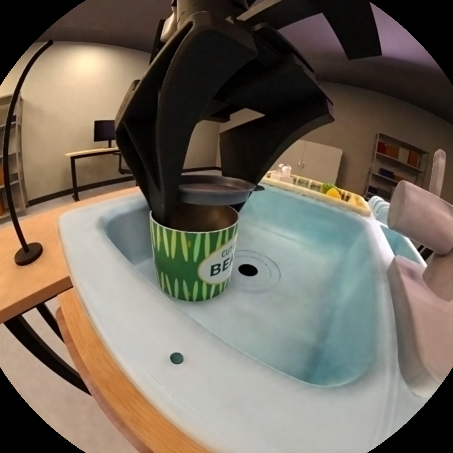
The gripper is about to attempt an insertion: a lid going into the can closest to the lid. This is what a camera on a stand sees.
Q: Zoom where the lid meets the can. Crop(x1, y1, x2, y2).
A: crop(110, 140, 280, 310)
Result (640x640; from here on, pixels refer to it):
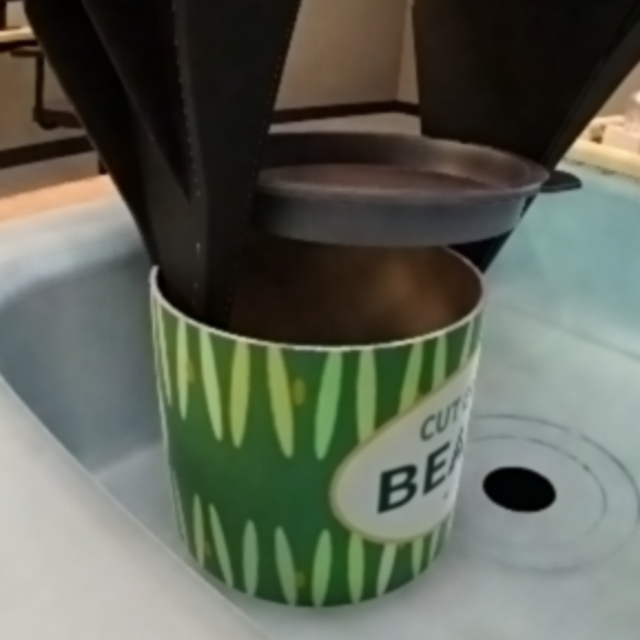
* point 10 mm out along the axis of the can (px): (322, 217)
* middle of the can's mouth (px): (319, 270)
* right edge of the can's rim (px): (480, 280)
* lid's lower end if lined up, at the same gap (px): (322, 214)
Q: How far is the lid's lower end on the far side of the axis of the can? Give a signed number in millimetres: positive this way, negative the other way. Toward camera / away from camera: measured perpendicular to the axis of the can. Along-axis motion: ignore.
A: 9.3
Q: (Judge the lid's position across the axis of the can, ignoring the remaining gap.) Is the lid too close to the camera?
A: No.
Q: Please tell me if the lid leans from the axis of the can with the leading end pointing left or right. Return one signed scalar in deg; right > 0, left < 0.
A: 1
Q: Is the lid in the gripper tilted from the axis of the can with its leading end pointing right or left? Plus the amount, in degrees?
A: 1° right
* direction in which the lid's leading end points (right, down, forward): [-0.08, 0.92, 0.39]
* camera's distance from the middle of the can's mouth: 12.6 cm
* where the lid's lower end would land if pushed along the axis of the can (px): (364, 255)
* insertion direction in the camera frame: [-0.11, 0.90, 0.43]
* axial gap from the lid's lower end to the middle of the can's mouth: 10.7 mm
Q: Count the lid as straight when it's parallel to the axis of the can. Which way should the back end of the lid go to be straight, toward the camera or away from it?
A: Toward the camera, by 3°.
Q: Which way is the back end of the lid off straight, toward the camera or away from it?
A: Away from the camera, by 3°.
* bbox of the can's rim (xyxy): [156, 220, 482, 347]
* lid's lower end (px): (368, 202)
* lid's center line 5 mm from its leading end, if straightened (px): (370, 177)
